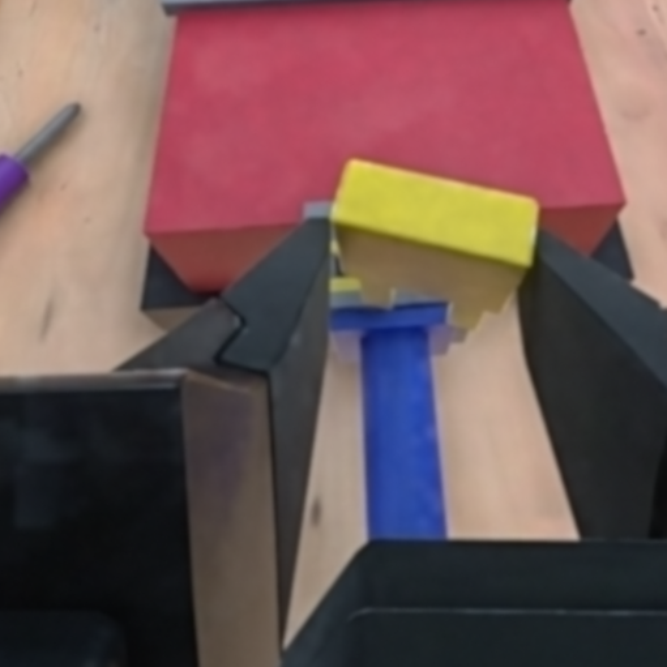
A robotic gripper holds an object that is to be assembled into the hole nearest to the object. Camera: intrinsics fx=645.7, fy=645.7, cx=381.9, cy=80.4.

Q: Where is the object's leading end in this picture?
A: (419, 312)

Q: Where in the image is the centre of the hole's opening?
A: (390, 262)

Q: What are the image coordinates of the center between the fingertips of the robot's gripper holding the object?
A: (423, 252)

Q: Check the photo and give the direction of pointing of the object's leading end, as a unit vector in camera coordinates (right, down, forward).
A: [0.01, 0.55, 0.83]

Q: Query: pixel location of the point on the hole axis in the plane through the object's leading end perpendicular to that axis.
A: (390, 259)

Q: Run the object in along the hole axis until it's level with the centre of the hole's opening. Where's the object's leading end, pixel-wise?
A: (419, 314)

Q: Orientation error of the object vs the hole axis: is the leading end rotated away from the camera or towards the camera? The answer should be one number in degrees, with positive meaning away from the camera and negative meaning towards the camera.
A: 1

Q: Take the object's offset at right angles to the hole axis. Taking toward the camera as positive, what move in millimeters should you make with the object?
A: -12 mm

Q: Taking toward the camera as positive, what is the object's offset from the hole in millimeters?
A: 12 mm

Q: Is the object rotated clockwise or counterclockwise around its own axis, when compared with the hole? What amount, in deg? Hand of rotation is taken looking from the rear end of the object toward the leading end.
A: 17 degrees clockwise

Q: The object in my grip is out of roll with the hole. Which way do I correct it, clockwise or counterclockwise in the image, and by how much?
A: Counterclockwise, by 17°.

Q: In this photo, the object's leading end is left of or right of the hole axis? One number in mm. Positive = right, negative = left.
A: 8

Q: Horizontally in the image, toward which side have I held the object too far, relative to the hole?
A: The right.

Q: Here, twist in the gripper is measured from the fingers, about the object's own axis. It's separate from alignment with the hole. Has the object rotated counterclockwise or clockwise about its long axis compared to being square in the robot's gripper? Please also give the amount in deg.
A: 13 degrees clockwise
